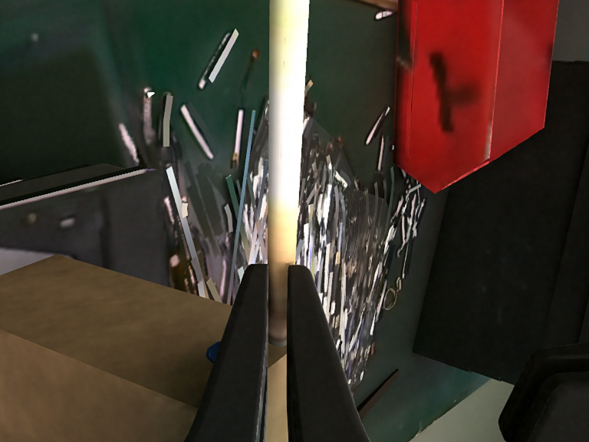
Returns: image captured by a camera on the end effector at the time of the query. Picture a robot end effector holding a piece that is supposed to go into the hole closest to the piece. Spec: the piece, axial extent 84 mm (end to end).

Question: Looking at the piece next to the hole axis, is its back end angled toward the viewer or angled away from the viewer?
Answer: Toward

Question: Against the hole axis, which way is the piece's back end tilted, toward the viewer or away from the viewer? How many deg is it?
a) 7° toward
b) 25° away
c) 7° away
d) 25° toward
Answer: d
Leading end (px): x=279, y=336
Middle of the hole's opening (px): x=235, y=352
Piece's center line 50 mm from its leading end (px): x=285, y=115
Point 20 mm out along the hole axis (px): x=233, y=255
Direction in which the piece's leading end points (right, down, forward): [-0.03, 0.72, 0.69]
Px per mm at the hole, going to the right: 5.3
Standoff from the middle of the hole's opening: 0.4 cm
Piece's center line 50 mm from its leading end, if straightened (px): x=281, y=64
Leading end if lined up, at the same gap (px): x=234, y=334
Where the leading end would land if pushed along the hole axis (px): x=278, y=354
